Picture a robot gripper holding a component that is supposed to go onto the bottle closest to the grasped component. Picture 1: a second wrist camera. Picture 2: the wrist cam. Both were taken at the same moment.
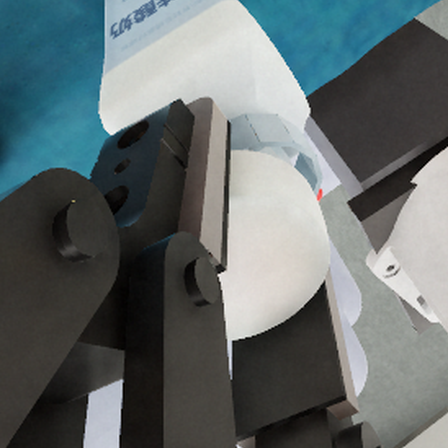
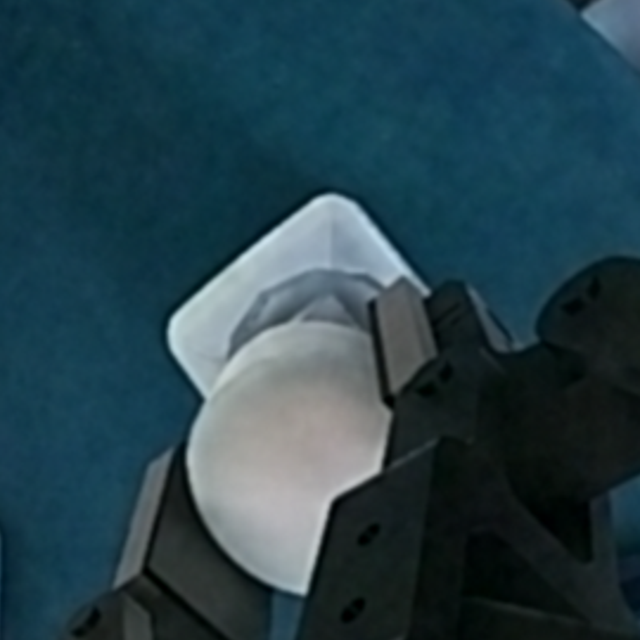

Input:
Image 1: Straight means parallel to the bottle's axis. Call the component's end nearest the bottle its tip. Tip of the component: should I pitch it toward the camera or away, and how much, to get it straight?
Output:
Toward, 9.5°
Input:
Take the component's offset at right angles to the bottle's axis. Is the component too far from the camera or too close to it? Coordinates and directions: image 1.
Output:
Too close to the camera, by 4.8 mm.
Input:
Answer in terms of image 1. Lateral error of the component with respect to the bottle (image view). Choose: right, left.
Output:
Left
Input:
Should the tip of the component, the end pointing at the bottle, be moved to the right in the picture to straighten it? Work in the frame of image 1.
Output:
No
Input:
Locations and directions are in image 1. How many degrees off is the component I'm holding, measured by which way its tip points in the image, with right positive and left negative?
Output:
7.4°
